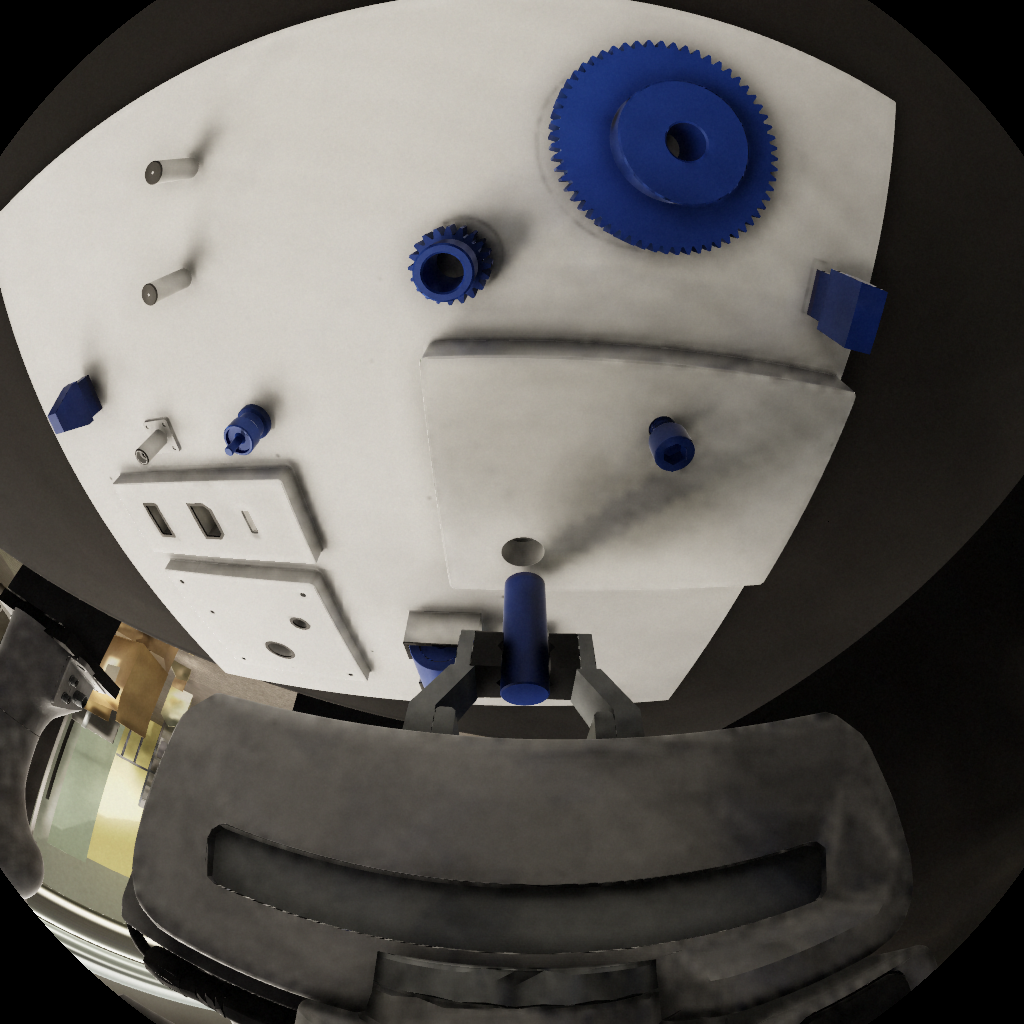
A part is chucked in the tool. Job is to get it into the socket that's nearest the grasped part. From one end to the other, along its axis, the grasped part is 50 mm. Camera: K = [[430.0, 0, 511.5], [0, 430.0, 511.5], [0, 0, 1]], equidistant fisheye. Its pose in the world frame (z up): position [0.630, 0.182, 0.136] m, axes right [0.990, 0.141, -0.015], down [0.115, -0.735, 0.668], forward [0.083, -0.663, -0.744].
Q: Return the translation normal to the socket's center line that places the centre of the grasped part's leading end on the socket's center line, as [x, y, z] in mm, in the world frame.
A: [-2.4, 10.0, 0.0]

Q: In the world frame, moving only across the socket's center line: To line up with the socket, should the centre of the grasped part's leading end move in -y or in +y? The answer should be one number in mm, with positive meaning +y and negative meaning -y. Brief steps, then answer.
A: Move right ≈ -0.7 mm, along [0.99, 0.16, 0.00]
Move away from the camera ≈ -10.3 mm, along [0.16, -0.99, 0.00]
y: -0.7 × 0.16 + -10.3 × -0.99 = 10.1 mm
Answer: 10.1

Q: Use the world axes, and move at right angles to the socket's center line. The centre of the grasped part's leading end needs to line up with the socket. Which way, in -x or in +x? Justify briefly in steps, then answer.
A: Move right ≈ -0.7 mm, along [0.99, 0.16, 0.00]
Move away from the camera ≈ -10.3 mm, along [0.16, -0.99, 0.00]
x: -0.7 × 0.99 + -10.3 × 0.16 = -2.3 mm
Answer: -x

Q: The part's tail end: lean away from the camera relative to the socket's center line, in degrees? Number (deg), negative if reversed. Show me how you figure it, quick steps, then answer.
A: If it were straight, the part would be seen about 52° from end-on
It's seen about 47° from end-on
Its tail end leans 52 - 47 = 5° toward the camera, so its leading end points away from the camera
Answer: -5

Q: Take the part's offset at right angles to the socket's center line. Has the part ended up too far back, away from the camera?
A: Yes

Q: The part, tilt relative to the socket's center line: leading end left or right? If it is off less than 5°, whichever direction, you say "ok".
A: ok

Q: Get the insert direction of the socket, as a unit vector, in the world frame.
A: [0.00, 0.00, -1.00]

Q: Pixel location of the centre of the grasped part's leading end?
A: (524, 585)

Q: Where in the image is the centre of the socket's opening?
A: (522, 552)

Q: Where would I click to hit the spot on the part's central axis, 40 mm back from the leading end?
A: (525, 670)

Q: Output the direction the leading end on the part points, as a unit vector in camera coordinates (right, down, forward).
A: [0.02, -0.60, 0.80]

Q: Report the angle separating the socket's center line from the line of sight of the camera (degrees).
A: 47°

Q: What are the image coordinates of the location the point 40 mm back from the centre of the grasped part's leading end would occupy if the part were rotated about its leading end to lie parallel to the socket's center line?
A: (525, 675)

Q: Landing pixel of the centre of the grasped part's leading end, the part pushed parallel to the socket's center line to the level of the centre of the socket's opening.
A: (524, 569)

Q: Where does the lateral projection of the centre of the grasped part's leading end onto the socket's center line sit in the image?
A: (523, 568)
